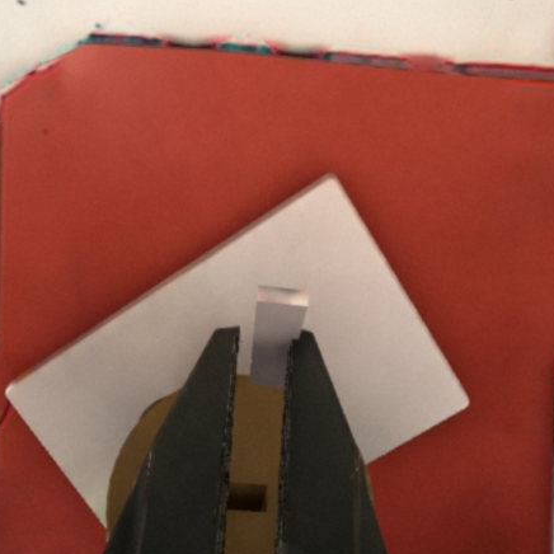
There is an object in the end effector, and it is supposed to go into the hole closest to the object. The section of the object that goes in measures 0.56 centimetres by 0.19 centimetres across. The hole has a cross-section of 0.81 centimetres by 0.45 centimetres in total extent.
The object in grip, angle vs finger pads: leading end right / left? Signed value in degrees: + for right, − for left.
-1
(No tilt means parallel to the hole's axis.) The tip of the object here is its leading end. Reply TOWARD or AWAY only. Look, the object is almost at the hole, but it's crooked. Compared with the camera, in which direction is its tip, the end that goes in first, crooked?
AWAY
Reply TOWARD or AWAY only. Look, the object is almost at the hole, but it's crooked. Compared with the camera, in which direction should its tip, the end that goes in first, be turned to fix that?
TOWARD
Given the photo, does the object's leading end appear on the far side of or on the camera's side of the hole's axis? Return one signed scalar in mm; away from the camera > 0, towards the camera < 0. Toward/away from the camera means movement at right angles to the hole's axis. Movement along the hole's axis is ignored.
+4.1
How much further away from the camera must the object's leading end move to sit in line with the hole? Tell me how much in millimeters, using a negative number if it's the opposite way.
-4.1
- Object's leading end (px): (268, 381)
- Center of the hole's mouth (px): (243, 496)
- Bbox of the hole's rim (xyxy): [217, 481, 268, 512]
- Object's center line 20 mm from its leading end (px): (279, 330)
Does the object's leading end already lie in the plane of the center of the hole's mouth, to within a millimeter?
No
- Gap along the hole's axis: 32.4 mm
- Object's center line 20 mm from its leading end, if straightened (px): (286, 307)
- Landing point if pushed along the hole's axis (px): (247, 472)
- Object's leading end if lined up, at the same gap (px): (263, 408)
